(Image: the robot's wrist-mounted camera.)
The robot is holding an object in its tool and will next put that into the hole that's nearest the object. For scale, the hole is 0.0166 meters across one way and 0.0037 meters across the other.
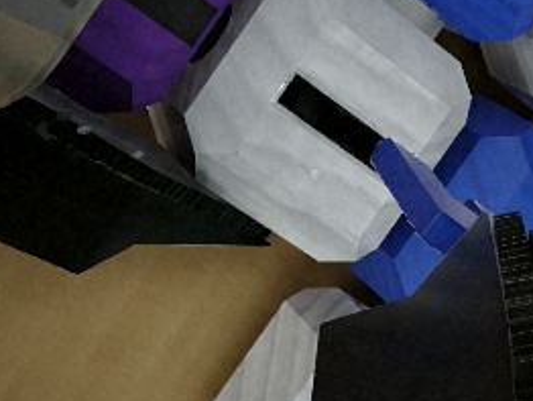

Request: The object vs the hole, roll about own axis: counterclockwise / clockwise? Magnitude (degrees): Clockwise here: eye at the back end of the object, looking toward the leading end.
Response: 0°
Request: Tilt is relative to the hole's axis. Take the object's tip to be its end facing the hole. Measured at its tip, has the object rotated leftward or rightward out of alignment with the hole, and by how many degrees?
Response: Rightward, 8°
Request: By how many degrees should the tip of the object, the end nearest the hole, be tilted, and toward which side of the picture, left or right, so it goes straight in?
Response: 8° to the left
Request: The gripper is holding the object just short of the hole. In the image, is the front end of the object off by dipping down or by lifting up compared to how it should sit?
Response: up
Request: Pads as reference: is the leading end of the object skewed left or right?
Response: Left
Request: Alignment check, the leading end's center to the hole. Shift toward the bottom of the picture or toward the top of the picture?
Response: Down
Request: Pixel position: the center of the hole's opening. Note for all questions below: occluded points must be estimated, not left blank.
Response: (345, 129)
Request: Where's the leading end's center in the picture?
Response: (432, 183)
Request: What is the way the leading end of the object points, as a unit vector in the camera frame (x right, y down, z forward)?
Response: [-0.29, -0.45, 0.84]
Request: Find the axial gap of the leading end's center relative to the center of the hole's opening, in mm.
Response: 27.7
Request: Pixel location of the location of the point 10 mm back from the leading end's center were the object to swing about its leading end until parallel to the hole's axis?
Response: (474, 212)
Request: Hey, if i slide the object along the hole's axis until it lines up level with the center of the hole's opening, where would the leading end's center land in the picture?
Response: (338, 118)
